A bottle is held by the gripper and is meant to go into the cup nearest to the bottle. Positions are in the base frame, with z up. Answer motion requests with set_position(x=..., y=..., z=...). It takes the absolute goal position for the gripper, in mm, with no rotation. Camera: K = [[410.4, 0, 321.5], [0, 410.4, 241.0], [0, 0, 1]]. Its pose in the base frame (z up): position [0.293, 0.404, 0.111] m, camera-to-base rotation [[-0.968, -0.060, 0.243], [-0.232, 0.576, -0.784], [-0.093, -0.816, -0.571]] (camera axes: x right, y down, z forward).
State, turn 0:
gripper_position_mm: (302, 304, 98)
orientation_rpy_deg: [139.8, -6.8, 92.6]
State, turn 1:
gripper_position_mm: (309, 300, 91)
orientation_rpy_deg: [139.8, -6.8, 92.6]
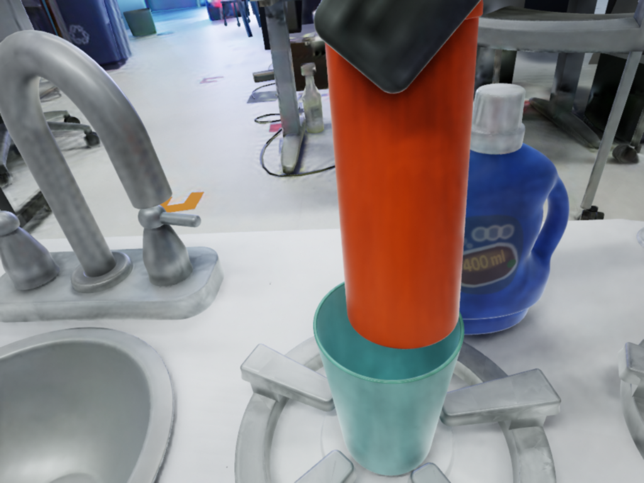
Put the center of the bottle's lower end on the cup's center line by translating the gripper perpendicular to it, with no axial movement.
set_position(x=314, y=301, z=91)
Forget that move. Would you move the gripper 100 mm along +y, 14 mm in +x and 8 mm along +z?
set_position(x=323, y=400, z=99)
